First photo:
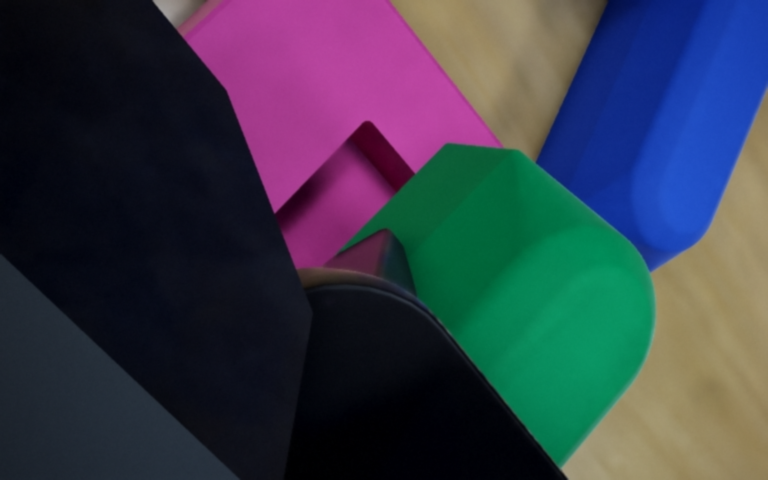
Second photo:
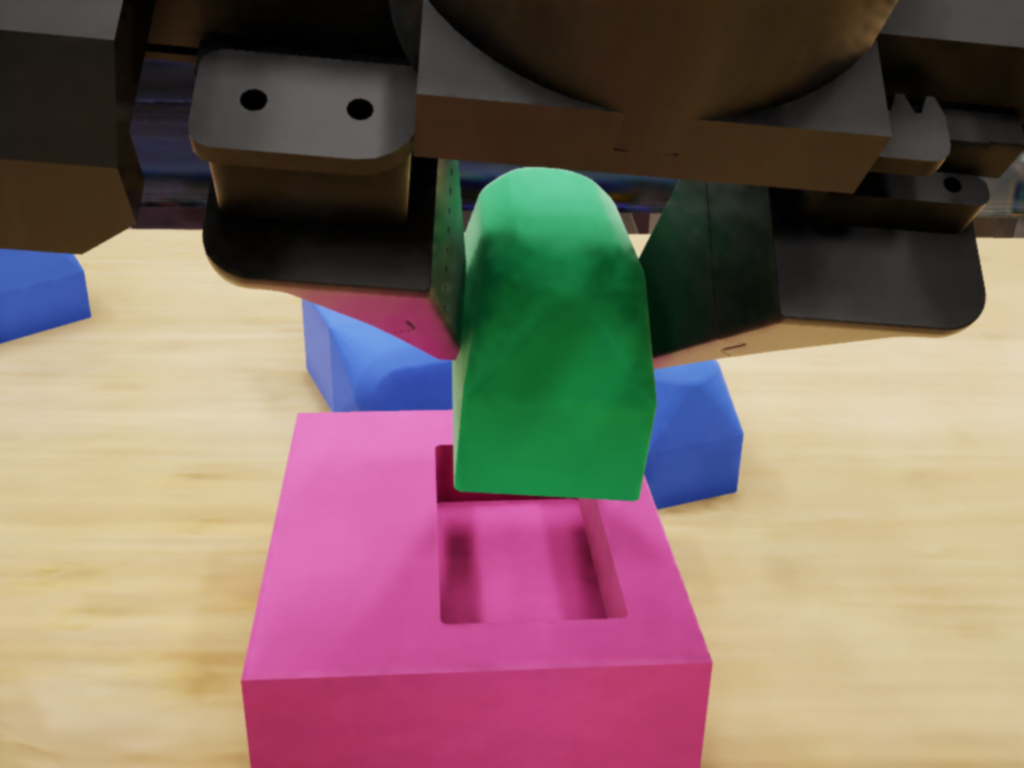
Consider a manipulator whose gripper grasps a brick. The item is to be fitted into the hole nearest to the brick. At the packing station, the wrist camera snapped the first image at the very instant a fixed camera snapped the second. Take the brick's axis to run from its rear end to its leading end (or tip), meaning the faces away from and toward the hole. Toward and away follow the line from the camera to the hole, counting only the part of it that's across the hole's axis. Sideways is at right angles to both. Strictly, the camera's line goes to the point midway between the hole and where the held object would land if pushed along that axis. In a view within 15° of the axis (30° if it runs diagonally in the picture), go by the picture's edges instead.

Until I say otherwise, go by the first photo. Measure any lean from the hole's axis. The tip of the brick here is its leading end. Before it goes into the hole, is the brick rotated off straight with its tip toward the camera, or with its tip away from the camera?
It's rotated with its tip toward the camera.

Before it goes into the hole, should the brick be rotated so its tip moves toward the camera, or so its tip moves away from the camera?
It should be rotated so its tip moves away from the camera.

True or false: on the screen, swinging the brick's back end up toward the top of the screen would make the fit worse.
False

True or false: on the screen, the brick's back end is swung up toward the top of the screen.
False

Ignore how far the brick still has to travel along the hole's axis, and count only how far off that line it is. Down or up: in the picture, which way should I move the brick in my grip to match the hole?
up
